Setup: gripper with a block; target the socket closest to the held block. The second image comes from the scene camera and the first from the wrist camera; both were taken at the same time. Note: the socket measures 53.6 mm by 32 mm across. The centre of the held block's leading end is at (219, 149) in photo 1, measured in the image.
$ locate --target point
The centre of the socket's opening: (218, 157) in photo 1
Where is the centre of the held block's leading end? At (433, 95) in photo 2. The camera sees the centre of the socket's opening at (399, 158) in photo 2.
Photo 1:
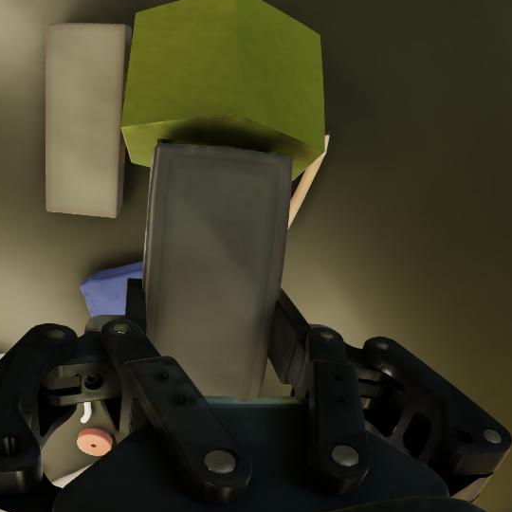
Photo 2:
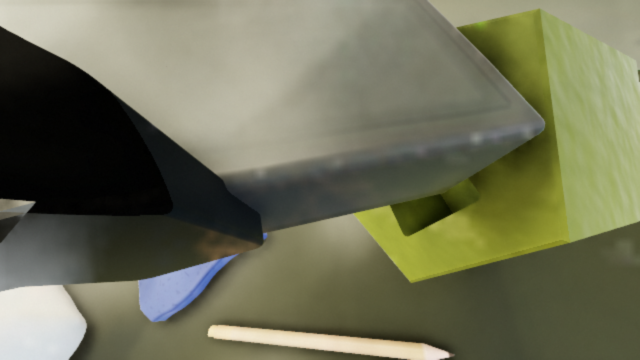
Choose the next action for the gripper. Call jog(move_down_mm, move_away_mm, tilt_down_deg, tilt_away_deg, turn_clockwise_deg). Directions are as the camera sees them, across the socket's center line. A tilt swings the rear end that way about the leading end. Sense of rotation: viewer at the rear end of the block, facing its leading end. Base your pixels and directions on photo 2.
jog(20.7, 14.2, -11, -8, -6)
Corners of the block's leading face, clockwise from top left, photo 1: (155, 139), (294, 155), (269, 159), (152, 147)
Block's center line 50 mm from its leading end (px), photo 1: (207, 279)
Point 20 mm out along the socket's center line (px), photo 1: (215, 201)
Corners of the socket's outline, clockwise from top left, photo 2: (394, 79), (482, 197), (405, 239), (358, 138)
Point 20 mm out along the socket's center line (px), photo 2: (355, 157)
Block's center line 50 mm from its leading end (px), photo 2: (253, 115)
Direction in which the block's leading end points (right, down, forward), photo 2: [0.97, -0.18, 0.18]
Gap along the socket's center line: 5.4 mm
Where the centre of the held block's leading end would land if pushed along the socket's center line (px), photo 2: (447, 97)
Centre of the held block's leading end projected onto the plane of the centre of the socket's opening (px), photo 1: (220, 136)
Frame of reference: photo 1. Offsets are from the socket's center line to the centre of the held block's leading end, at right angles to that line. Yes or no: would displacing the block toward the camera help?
No
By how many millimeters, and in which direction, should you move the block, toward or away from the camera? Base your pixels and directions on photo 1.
25.1 mm away from the camera
